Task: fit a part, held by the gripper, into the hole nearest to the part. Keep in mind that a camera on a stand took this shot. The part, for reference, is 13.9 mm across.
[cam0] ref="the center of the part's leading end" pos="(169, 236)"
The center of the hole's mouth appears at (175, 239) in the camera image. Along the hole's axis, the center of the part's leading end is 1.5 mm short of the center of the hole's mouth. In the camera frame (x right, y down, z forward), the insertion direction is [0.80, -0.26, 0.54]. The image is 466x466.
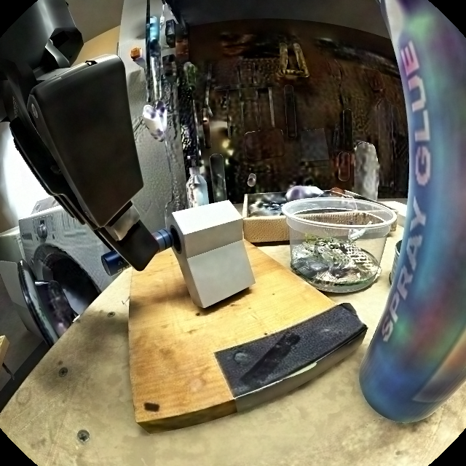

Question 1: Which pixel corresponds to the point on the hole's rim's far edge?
(172, 240)
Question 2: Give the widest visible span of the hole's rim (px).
25 px
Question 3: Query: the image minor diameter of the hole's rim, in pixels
7 px
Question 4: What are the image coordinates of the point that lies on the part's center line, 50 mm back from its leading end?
(106, 266)
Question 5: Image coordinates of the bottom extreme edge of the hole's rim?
(178, 251)
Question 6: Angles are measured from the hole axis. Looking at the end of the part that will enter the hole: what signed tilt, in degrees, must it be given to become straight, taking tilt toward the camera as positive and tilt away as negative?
16°
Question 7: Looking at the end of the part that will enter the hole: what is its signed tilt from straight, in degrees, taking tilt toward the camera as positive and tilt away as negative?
-16°
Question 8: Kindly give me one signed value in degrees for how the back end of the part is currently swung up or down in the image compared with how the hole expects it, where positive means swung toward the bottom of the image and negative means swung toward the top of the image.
+7°
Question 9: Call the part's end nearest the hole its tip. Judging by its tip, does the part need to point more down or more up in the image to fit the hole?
down
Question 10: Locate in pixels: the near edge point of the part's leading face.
(174, 235)
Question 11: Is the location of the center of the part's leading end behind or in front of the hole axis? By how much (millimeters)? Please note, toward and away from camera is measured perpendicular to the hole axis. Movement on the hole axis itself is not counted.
Can't tell exactly from this view: somewhere between 4.0 mm behind and 15.0 mm behind. A closer look or another angle would help.
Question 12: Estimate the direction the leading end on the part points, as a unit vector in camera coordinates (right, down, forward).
[0.59, -0.33, 0.73]
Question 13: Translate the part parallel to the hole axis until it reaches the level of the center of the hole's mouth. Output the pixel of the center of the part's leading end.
(171, 236)
